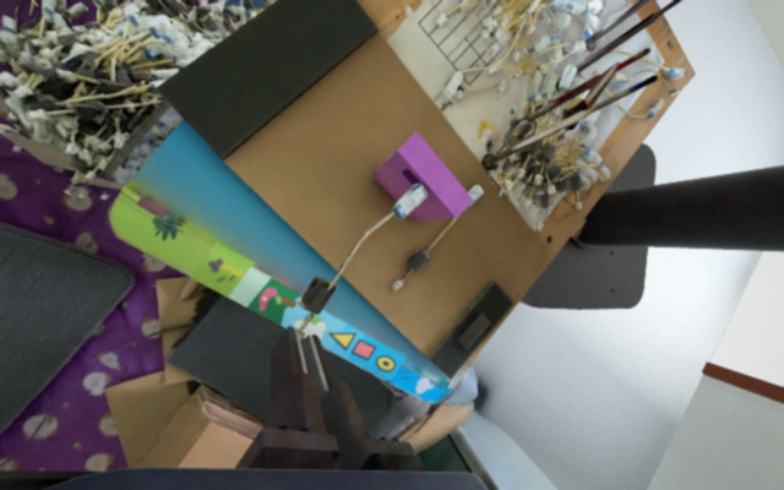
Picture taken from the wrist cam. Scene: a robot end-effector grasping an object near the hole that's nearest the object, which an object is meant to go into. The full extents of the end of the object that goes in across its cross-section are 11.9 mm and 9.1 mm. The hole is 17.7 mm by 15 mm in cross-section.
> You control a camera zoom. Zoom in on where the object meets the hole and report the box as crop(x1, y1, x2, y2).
crop(330, 120, 460, 250)
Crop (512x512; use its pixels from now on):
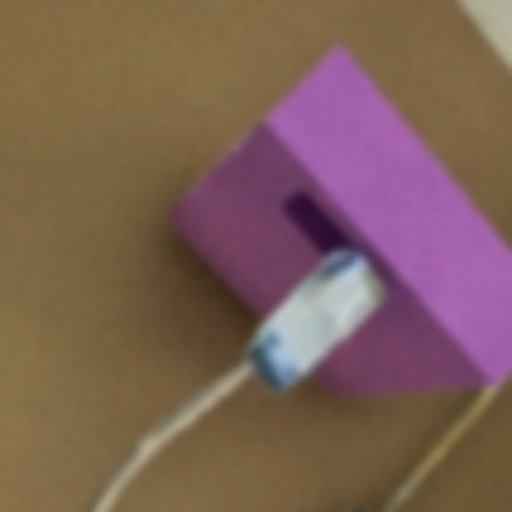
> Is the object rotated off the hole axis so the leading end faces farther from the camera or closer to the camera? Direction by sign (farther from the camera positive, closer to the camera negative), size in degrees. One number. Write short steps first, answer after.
If it were straight, the object would be seen about 67° from end-on
It's seen about 67° from end-on
Its back end leans 67 - 67 = 0°
So: 0
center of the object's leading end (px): (361, 270)
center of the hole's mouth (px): (320, 230)
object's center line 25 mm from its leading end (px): (277, 363)
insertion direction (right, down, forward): [0.66, -0.73, 0.15]
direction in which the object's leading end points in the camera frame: [0.66, -0.74, 0.16]
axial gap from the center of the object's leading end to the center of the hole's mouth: 2.0 mm
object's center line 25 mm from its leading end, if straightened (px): (276, 363)
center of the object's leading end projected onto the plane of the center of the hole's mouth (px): (368, 263)
